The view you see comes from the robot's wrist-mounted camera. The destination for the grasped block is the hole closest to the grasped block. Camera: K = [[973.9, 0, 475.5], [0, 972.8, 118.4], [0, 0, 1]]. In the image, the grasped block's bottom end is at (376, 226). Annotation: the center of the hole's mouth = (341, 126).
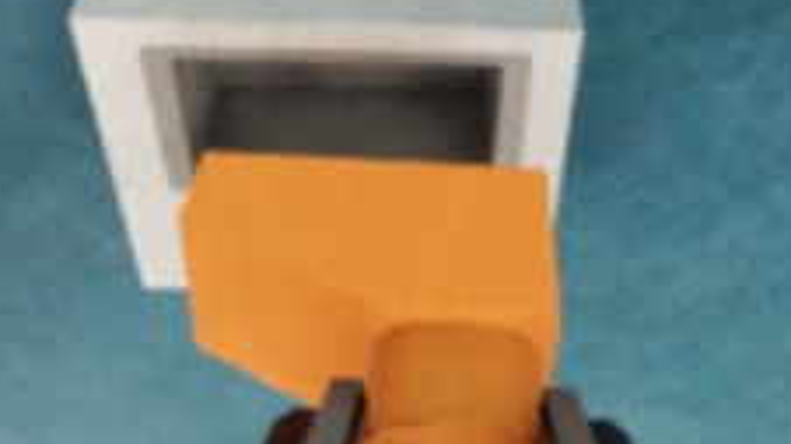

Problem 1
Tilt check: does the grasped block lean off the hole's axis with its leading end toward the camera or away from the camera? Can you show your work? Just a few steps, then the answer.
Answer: If it were straight, the grasped block would be seen about 48° from end-on
It's seen about 41° from end-on
Its rear end leans 48 - 41 = 7° toward the camera, so its leading end points away from the camera
Final answer: Away
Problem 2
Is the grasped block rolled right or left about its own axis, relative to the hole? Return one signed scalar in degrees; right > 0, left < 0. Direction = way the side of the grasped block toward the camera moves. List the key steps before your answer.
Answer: Across its leading end, its midline runs from (211, 217) to (540, 234)
Matched to the hole, that would run from (211, 218) to (540, 233)
So it's rolled about 0°
Final answer: 0
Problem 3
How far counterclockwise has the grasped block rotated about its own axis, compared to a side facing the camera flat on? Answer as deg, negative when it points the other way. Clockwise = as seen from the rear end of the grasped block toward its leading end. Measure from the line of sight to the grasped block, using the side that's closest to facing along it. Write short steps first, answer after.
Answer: Across its leading end, its midline runs from (211, 217) to (540, 234)
Square to the camera, that would run from (210, 203) to (538, 247)
So it's rolled about 6° counterclockwise
Final answer: 6
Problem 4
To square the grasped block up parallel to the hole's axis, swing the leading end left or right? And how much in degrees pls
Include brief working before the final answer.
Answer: Leading end at (376, 226)
30 mm back along its center line: (359, 341)
If it were straight, that would be at (368, 357)
The difference has a component of 10.6 px left
At about 5.93 px/mm, that's 10.6 / 5.93 = 1.8 mm
Its rear end leans asin(1.8 / 30) = 3° that way, so its leading end points right
Final answer: Left, 3°
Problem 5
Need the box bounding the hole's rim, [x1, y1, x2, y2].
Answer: [169, 58, 503, 186]
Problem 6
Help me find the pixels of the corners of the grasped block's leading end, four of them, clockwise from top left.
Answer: (202, 150), (548, 168), (533, 294), (218, 279)
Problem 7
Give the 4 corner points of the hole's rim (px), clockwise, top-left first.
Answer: (169, 58), (503, 65), (492, 186), (194, 182)
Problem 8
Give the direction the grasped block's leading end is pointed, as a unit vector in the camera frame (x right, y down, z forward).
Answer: [0.01, -0.56, 0.83]
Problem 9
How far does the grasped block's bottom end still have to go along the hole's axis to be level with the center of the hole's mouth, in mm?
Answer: 27.9 mm
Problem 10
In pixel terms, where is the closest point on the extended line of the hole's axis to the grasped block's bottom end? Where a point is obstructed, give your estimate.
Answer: (331, 223)
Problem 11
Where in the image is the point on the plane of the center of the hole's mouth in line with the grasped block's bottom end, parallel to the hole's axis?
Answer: (382, 129)
